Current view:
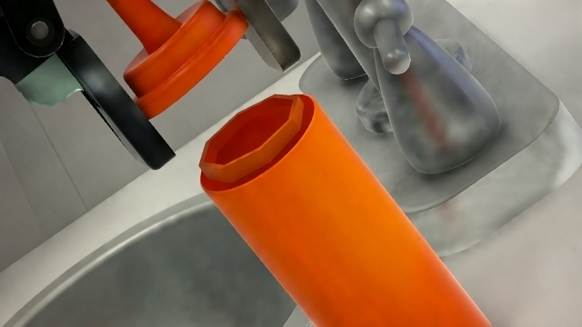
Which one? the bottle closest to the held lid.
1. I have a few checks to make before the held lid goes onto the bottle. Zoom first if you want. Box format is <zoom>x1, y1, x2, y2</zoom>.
<zoom>90, 0, 400, 310</zoom>
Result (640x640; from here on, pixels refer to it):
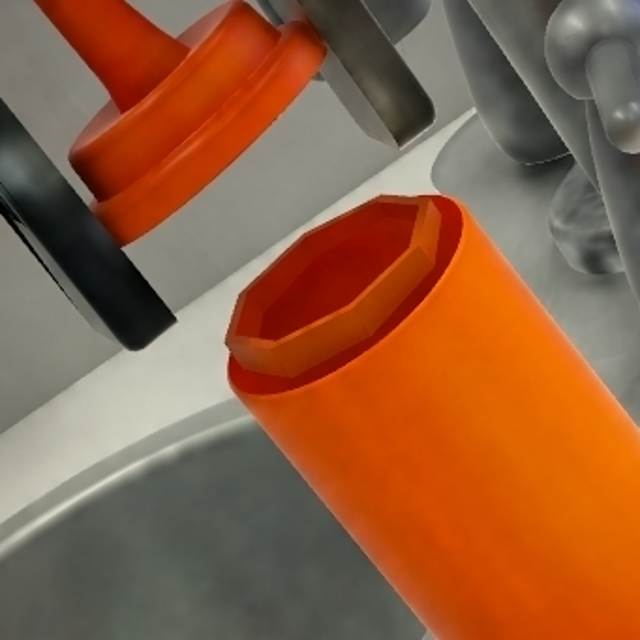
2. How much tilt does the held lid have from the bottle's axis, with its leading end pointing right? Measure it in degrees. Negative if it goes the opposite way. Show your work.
Leading end at (220, 151)
20 mm back along its center line: (108, 22)
If it were straight, that would be at (126, 17)
The difference has a component of 18.0 px left
At about 8.64 px/mm, that's 18.0 / 8.64 = 2.1 mm
Its tail end leans asin(2.1 / 20) = 6° that way, so its leading end points right
=> 6
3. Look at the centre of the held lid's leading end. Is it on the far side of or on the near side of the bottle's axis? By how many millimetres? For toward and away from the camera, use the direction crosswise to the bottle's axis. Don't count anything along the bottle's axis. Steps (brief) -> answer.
Leading end at (220, 151), bottle at (325, 270)
Gap along the axis ≈ 18.5 mm
Pushed straight on, it lands at (306, 272)
Its miss has a component of 9.7 px to the far side
Scale that way ≈ 2.98 px/mm
Offset = 9.7 / 2.98 = 3.3 mm
=> far side, 3.3 mm
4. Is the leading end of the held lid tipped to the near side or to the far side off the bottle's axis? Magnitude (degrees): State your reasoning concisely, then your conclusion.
If it were straight, the held lid would be seen about 71° from end-on
It's seen about 83° from end-on
Its tail end leans 83 - 71 = 12° to the far side, so its leading end points to the near side
=> near side, 12°
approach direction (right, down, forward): [0.53, 0.76, 0.38]
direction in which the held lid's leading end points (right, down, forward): [0.65, 0.74, 0.19]
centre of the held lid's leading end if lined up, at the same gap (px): (240, 149)
